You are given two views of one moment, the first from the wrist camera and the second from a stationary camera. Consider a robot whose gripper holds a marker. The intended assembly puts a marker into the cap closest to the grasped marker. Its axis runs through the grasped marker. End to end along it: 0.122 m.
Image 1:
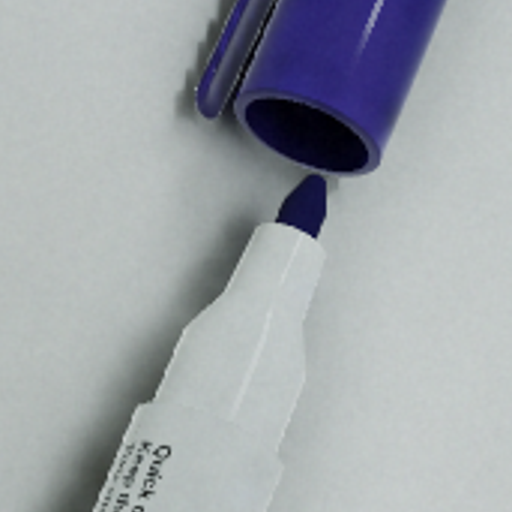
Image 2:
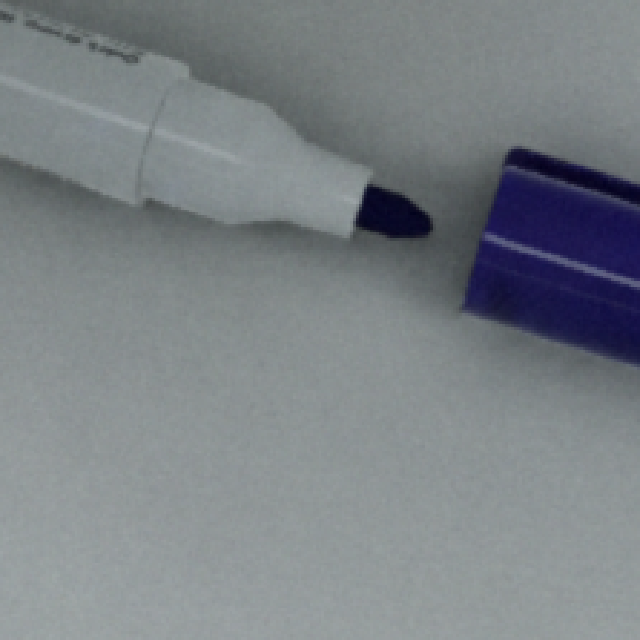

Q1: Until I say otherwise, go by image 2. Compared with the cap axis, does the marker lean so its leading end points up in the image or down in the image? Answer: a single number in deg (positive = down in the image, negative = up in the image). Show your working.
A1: Leading end at (433, 229)
30 mm back along its center line: (149, 130)
If it were straight, that would be at (152, 140)
The difference has a component of 8.7 px up in the image
At about 9.83 px/mm, that's 8.7 / 9.83 = 0.9 mm
Its tail end leans asin(0.9 / 30) = 2° that way, so its leading end points down in the image
=> +2

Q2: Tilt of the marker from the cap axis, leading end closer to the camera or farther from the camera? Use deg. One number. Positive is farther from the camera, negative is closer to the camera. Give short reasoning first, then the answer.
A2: Leading end at (433, 229)
30 mm back along its center line: (149, 130)
If it were straight, that would be at (152, 140)
The difference has a component of 6.5 px closer to the camera
At about 2.64 px/mm, that's 6.5 / 2.64 = 2.5 mm
Its tail end leans asin(2.5 / 30) = 5° that way, so its leading end points farther from the camera
=> +5

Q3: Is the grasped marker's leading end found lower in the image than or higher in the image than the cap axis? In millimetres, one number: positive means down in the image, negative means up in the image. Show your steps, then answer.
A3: Leading end at (433, 229), cap at (482, 238)
Gap along the axis ≈ 4.7 mm
Pushed straight in, it lands at (479, 244)
Its miss has a component of 6.1 px down in the image
Scale that way ≈ 10.08 px/mm
Offset = 6.1 / 10.08 = 0.6 mm
=> +0.6

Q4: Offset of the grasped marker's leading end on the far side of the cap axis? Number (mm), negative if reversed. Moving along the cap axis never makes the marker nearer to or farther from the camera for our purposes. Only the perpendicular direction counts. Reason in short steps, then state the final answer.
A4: Image 2: leading end at (433, 229), cap at (482, 238)
Image 1: leading end at (318, 175), cap at (306, 135)
Let g be the gap along the axis, d the offset away from image 2's camera, and s the offset downward in image 2
s ≈ 0.6 mm
In image 2 it looks 4.8 mm out along the axis: 1.0 g - 0.03 d = 4.8
In image 1 it looks 2.6 mm across the axis (right is positive): -0.44 d + 0.9 s = 2.6
Solving: g = 4.7 mm, d = -4.7 mm
=> -4.7
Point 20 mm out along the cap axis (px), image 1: (227, 320)
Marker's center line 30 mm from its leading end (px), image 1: (202, 455)
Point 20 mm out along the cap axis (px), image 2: (295, 180)
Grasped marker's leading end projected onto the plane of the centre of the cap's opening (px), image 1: (337, 131)

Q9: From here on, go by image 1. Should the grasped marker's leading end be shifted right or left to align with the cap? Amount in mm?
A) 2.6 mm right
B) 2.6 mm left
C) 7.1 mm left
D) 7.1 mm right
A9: B

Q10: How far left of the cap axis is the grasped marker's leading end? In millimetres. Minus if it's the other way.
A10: -2.6
